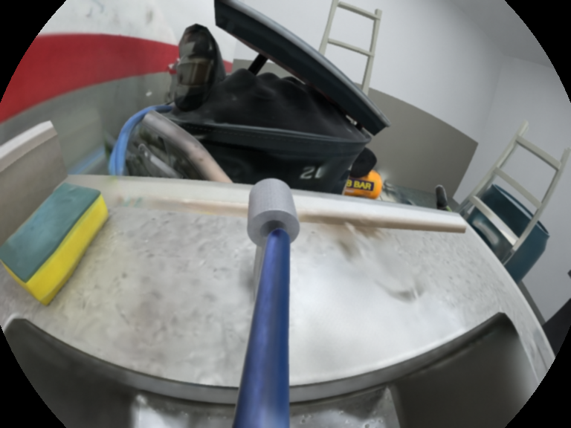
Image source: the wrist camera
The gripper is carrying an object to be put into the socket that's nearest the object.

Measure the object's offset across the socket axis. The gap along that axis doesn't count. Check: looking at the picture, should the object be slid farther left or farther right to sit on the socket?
Farther left
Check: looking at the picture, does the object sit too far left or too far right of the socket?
Too far right
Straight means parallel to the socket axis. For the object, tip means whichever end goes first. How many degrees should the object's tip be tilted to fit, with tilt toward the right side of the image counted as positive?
-8.0°
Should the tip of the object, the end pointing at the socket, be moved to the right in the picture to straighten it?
No
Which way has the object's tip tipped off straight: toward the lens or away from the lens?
Away from the lens, by 3.4°.
